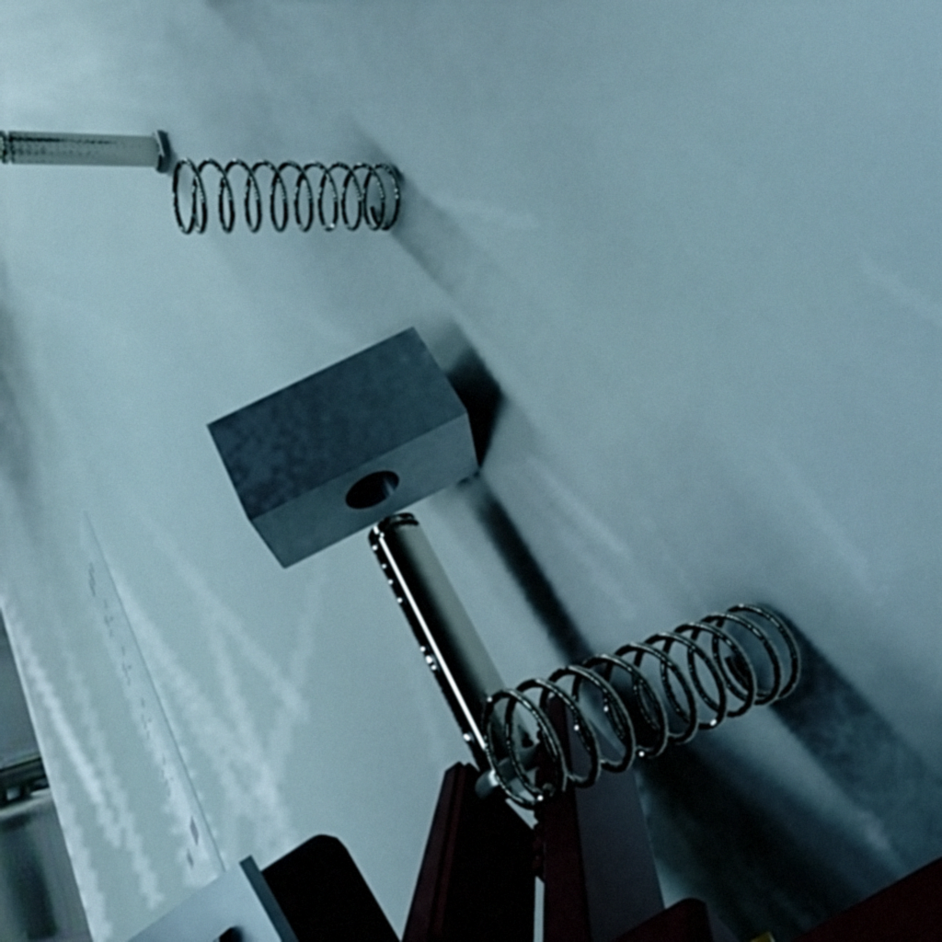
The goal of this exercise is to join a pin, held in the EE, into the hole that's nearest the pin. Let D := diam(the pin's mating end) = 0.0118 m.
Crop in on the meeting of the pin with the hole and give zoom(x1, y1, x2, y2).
zoom(260, 390, 530, 660)
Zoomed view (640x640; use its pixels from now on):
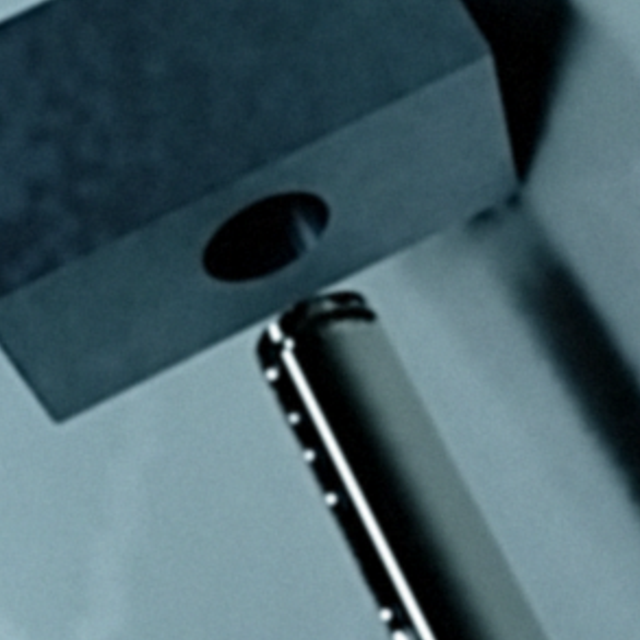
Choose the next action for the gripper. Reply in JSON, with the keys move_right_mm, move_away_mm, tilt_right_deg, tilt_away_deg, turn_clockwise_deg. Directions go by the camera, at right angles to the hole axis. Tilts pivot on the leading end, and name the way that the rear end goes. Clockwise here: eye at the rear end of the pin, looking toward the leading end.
{"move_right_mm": 0.2, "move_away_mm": -5.5, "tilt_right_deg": 1, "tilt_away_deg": 0, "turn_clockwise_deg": 0}
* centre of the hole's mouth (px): (266, 237)
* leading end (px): (312, 328)
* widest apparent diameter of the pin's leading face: 131 px
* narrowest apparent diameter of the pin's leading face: 61 px
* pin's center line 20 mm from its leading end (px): (405, 511)
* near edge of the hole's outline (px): (249, 205)
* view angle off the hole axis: 59°
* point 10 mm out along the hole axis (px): (312, 324)
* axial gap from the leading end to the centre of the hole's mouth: 7.5 mm
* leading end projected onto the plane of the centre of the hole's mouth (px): (278, 265)
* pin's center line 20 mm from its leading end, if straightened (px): (408, 509)
